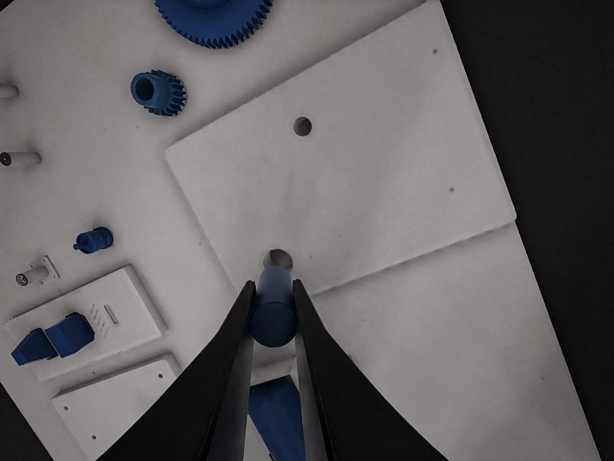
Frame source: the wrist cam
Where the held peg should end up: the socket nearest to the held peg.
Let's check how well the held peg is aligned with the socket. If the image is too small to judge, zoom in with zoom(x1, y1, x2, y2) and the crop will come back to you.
zoom(200, 180, 390, 370)
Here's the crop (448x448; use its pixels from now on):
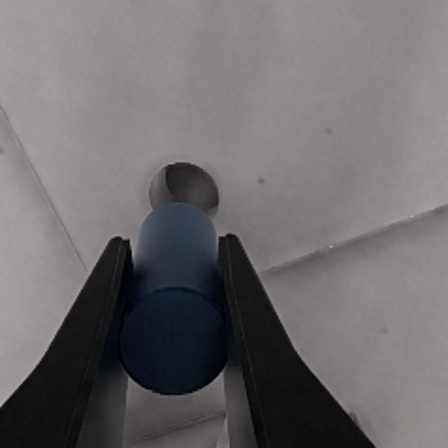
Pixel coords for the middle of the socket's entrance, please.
(183, 197)
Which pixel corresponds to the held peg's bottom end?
(177, 240)
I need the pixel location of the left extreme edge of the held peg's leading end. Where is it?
(137, 240)
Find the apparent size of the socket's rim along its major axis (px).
72 px
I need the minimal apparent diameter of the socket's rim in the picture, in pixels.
65 px
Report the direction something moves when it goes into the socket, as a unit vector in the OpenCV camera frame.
[0.17, -0.24, 0.95]
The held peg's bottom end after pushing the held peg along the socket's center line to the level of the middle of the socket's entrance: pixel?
(205, 199)
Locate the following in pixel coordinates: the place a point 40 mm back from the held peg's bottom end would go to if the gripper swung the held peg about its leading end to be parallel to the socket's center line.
(109, 342)
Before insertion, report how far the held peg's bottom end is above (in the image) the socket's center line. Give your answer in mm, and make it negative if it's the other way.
0
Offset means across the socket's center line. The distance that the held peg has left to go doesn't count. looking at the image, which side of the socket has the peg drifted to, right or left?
right
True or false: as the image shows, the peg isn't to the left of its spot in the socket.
True
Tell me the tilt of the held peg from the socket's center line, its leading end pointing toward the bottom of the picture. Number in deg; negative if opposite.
+6.3
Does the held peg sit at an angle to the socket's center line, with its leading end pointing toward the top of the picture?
No
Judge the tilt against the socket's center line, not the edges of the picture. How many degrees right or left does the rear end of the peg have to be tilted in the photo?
14.8° left.
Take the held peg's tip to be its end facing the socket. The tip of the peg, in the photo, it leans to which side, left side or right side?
left
